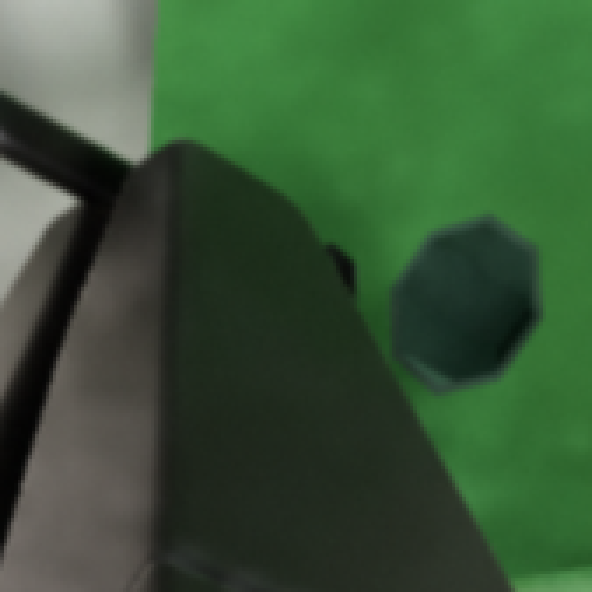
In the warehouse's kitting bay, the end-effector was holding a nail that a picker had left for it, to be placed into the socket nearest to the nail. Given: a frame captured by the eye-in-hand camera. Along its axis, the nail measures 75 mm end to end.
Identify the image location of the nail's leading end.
[324, 299]

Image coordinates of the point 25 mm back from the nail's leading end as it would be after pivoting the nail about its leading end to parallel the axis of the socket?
[40, 142]

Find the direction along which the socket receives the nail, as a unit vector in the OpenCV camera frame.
[0.66, 0.45, 0.60]

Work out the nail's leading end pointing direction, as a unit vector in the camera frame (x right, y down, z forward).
[0.72, 0.46, 0.52]

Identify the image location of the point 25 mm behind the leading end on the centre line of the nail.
[18, 133]

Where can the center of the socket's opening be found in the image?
[463, 303]

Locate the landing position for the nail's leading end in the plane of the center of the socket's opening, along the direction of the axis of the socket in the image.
[446, 367]

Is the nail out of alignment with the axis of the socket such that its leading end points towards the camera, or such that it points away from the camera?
towards

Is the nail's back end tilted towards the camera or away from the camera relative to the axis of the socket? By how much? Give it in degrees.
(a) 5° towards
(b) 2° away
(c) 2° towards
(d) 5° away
d

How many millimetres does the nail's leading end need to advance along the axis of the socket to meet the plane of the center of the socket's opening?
13.3 mm

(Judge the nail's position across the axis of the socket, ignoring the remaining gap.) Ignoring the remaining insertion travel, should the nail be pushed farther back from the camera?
Yes.

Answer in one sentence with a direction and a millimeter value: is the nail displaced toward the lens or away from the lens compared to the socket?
It is displaced 1.3 mm toward the lens.

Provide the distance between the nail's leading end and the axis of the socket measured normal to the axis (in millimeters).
4.4 mm
